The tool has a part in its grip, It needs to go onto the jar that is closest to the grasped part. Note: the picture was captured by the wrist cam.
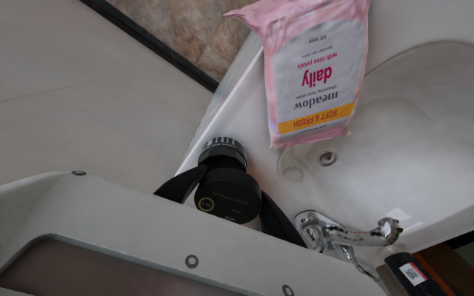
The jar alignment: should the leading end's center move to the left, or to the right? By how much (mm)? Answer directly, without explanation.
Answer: left, 11.2 mm
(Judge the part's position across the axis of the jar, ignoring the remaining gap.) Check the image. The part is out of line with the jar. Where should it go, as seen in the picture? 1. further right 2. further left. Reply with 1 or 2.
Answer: 2
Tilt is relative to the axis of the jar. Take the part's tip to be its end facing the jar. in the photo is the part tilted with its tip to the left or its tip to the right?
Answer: right
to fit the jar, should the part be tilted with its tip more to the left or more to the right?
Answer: left
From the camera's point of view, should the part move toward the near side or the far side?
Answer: Toward the near side.
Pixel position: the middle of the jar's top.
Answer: [221, 175]
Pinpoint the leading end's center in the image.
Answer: [229, 191]
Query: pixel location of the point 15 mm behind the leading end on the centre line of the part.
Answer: [227, 202]
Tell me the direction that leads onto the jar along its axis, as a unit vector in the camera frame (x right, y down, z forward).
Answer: [-0.02, -0.53, 0.85]
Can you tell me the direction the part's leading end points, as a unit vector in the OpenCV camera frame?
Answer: [0.10, -0.52, 0.85]
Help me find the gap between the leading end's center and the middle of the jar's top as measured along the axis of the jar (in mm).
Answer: 21.5 mm
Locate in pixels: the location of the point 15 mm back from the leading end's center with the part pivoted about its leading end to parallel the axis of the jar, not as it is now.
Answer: [229, 202]
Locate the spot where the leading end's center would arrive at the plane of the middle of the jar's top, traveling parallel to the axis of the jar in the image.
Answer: [230, 178]
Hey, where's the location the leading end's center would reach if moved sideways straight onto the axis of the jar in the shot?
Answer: [220, 188]
